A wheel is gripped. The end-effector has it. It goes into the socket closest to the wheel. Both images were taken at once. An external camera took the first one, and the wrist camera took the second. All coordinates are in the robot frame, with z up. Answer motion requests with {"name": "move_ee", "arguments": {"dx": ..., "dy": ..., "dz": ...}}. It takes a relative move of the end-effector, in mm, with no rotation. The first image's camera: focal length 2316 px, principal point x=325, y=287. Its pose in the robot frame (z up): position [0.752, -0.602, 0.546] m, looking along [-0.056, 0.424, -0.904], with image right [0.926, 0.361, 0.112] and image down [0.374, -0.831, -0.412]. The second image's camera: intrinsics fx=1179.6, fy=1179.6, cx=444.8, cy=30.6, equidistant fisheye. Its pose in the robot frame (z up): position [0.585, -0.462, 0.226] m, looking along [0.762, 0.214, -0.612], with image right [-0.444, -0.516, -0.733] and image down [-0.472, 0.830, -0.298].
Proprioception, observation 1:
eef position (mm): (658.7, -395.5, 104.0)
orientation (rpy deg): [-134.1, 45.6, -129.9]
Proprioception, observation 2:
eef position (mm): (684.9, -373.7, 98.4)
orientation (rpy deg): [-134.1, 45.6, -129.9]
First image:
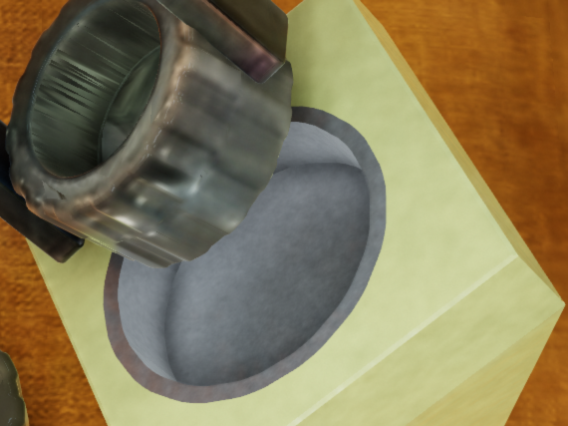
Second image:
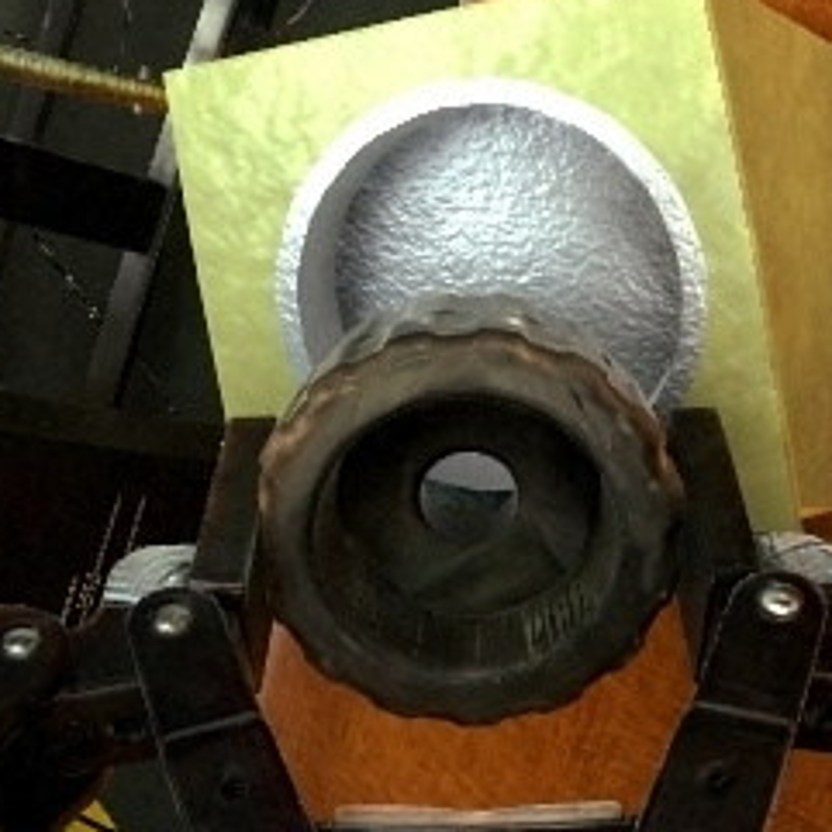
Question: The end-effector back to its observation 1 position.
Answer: {"name": "move_ee", "arguments": {"dx": -26.2, "dy": -21.8, "dz": 5.6}}
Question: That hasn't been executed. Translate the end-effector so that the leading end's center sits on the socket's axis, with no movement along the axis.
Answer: {"name": "move_ee", "arguments": {"dx": 14.0, "dy": -21.7, "dz": 7.0}}
